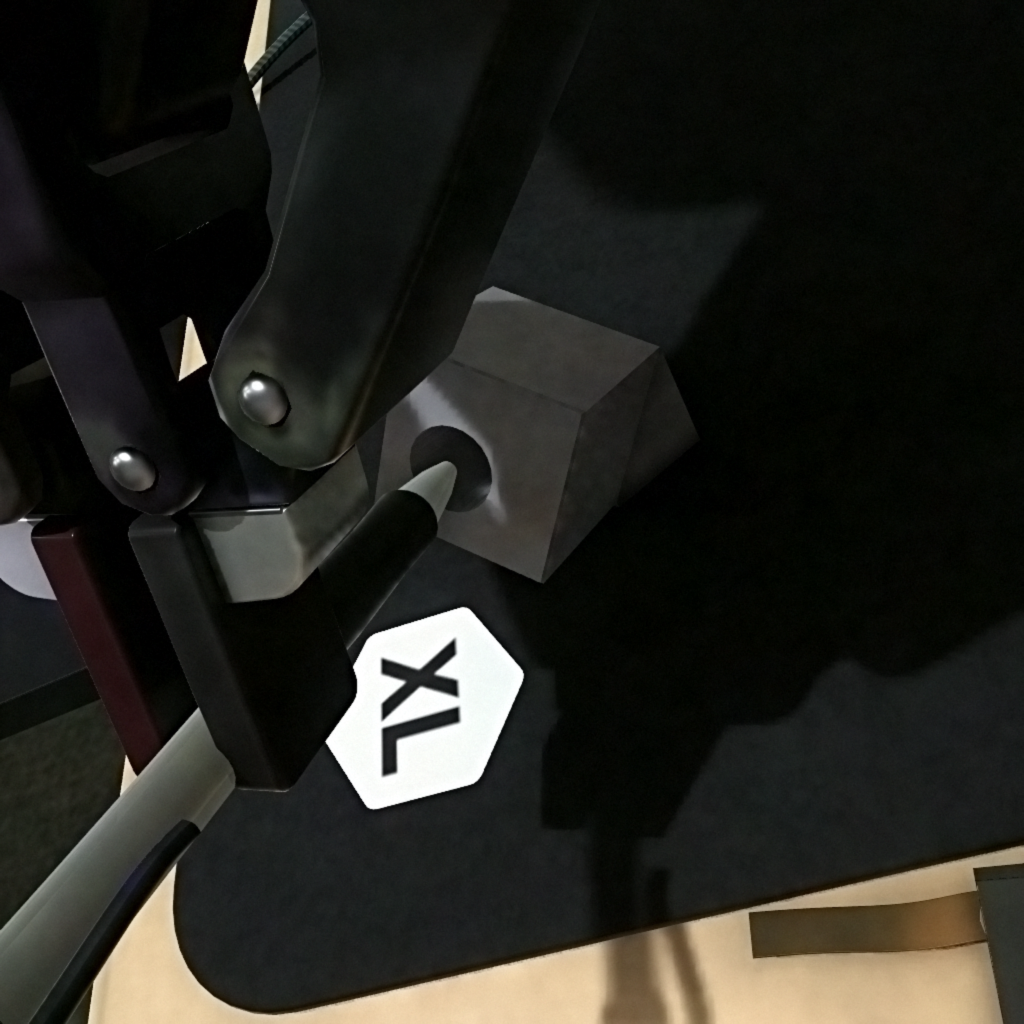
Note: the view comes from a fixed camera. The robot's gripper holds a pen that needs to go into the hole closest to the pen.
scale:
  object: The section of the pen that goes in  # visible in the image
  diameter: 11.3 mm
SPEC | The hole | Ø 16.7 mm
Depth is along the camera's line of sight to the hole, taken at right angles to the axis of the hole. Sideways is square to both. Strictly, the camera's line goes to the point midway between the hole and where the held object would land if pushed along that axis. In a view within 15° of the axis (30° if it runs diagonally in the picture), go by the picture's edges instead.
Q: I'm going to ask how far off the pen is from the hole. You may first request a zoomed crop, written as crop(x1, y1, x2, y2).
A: crop(270, 380, 550, 660)
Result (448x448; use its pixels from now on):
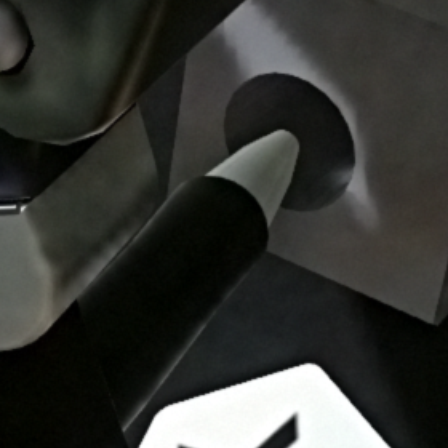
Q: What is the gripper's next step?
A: Tilt the pen's tail end 7.1 deg toward the top of the picture, pivoting on its leading end. Then push it straight in.
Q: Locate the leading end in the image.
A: (284, 144)
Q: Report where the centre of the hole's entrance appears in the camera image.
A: (288, 143)
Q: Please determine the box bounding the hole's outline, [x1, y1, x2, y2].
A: [223, 72, 355, 211]
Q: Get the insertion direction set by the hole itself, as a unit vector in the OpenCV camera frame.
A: [0.44, -0.41, 0.80]
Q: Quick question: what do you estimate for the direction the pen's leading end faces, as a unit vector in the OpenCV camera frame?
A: [0.33, -0.49, 0.81]
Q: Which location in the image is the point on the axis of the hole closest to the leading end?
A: (284, 146)
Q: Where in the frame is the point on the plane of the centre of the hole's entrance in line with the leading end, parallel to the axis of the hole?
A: (288, 140)
